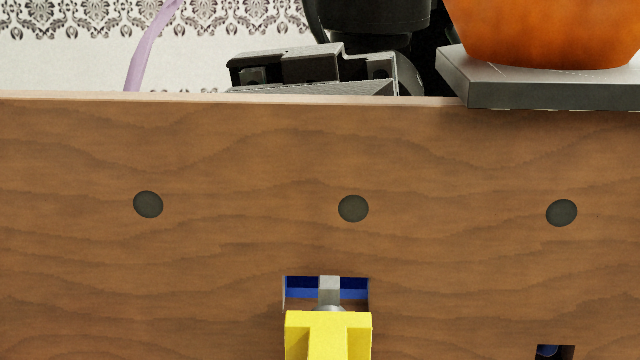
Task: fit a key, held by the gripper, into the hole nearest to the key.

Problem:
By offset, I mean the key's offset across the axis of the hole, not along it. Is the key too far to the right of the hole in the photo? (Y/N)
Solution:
Y
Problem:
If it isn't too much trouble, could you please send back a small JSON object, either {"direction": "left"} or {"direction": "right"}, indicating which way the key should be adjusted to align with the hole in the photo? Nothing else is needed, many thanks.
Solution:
{"direction": "left"}
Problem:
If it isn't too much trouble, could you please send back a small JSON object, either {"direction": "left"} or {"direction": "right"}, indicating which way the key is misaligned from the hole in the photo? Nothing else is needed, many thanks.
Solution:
{"direction": "right"}
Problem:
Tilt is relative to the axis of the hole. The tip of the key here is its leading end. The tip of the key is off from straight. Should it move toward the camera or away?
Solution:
away
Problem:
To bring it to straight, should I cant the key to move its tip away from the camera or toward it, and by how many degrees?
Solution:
Tip away from the camera, 6°
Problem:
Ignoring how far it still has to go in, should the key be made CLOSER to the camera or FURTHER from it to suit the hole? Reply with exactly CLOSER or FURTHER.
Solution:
FURTHER
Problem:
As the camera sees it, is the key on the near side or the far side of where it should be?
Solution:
the near side
